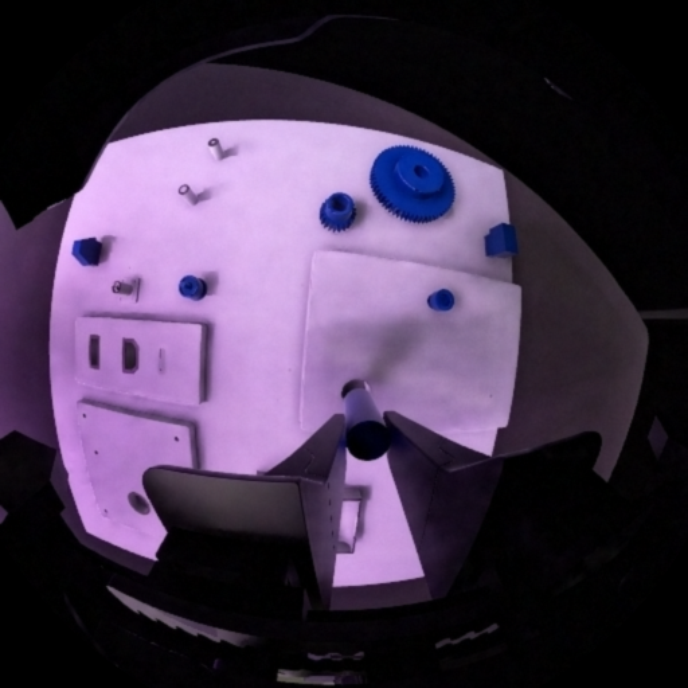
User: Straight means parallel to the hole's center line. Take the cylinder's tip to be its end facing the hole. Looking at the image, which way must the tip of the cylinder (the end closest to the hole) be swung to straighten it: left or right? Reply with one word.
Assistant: left
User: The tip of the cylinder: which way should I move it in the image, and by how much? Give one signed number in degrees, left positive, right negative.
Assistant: 6.5°
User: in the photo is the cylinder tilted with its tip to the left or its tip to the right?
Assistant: right
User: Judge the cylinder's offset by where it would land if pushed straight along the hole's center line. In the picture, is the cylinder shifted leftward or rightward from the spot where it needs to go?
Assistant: It's shifted leftward.
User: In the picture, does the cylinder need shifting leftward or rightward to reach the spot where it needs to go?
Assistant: It needs shifting rightward.
